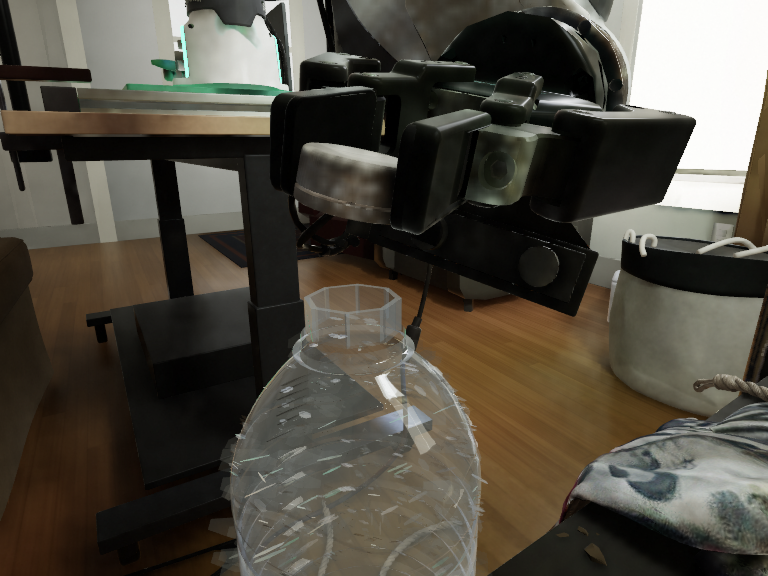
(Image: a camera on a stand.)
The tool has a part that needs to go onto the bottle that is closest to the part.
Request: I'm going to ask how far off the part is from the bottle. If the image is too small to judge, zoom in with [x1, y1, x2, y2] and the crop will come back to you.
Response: [240, 120, 470, 350]
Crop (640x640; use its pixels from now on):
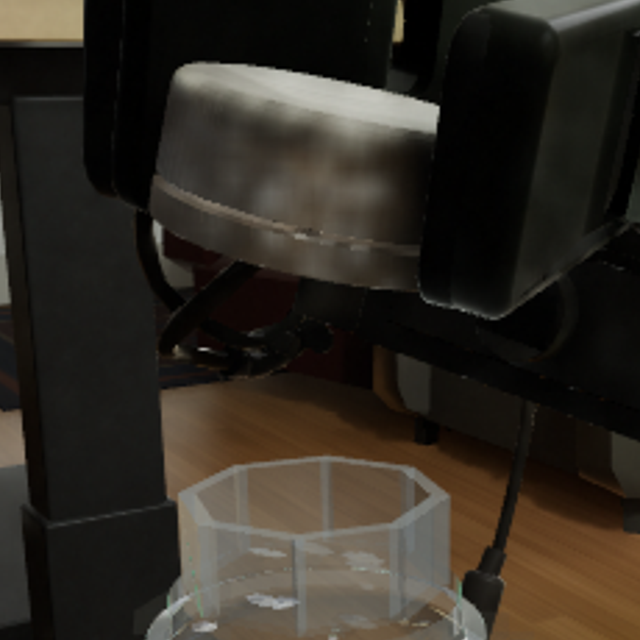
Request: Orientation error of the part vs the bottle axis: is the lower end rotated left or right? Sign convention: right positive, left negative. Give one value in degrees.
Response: -12
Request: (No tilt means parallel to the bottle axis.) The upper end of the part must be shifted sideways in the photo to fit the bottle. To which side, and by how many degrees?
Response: Left, 12°
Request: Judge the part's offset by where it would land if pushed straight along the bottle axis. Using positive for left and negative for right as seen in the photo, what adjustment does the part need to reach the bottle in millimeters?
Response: +1.0 mm
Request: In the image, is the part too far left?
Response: No
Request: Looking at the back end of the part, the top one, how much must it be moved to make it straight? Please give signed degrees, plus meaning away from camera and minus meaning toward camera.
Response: +5°
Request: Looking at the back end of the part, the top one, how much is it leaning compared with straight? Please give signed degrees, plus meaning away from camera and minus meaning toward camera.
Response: -5°
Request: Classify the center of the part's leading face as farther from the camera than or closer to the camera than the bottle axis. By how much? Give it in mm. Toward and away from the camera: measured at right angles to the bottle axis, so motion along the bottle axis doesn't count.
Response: Farther, 5.0 mm
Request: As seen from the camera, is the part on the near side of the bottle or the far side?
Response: far
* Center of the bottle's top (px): (313, 494)
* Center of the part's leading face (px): (318, 240)
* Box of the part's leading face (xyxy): [148, 195, 482, 292]
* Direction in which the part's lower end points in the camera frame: [-0.21, 0.91, 0.35]
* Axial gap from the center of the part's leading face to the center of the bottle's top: 20.8 mm
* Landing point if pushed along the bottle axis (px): (324, 476)
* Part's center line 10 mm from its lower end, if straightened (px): (315, 117)
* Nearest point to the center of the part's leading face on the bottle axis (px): (305, 248)
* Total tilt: 13 degrees
